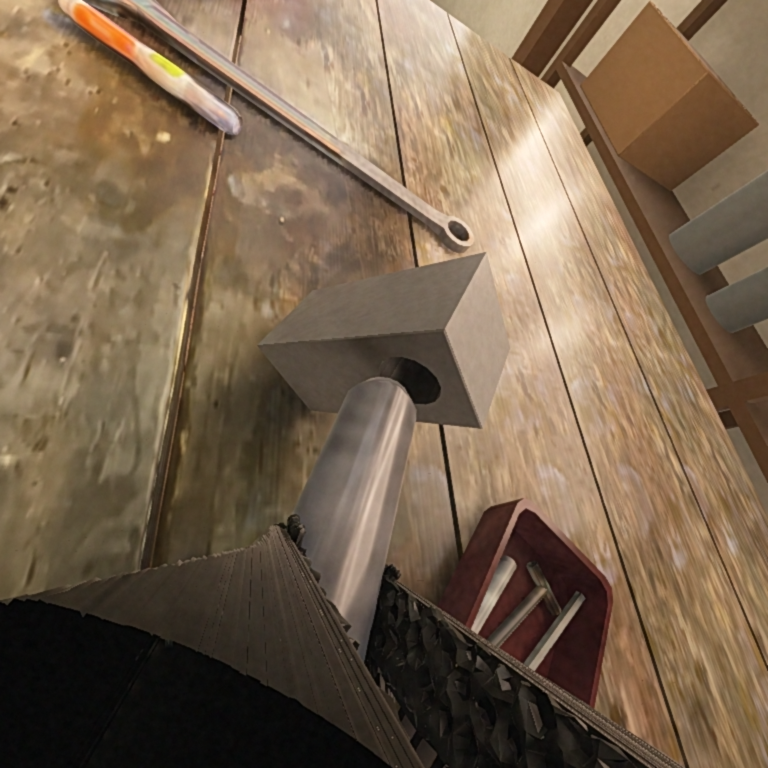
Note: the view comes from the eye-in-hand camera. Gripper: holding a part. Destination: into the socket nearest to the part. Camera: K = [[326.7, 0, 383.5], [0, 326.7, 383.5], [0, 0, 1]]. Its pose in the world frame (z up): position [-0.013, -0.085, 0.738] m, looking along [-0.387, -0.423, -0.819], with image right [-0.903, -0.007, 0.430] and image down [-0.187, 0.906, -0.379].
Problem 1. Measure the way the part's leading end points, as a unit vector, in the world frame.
[-0.36, -0.90, -0.24]

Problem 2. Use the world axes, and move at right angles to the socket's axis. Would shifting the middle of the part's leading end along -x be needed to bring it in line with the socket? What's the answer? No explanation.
yes

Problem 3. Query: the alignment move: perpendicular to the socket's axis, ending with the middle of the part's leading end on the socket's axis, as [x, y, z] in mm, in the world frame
[-5.5, 3.0, -3.7]

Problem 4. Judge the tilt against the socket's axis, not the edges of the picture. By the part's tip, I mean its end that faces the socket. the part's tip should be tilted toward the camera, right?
yes

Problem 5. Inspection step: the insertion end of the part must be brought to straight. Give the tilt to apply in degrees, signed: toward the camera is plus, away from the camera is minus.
13°

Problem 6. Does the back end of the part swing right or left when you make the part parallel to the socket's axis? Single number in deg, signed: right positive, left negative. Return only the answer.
-9

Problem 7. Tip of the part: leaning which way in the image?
Left

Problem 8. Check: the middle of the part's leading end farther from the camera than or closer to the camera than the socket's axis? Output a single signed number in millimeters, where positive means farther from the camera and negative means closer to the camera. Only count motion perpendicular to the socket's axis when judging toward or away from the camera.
-5.0

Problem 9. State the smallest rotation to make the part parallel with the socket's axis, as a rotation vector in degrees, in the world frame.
[-12, 7, -6]
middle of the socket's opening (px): [409, 381]
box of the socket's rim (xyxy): [378, 356, 440, 404]
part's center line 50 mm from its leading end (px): [337, 540]
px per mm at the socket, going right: 2.7
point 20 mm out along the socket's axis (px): [385, 423]
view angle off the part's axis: 45°
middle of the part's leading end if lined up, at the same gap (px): [394, 407]
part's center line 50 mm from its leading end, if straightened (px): [300, 535]
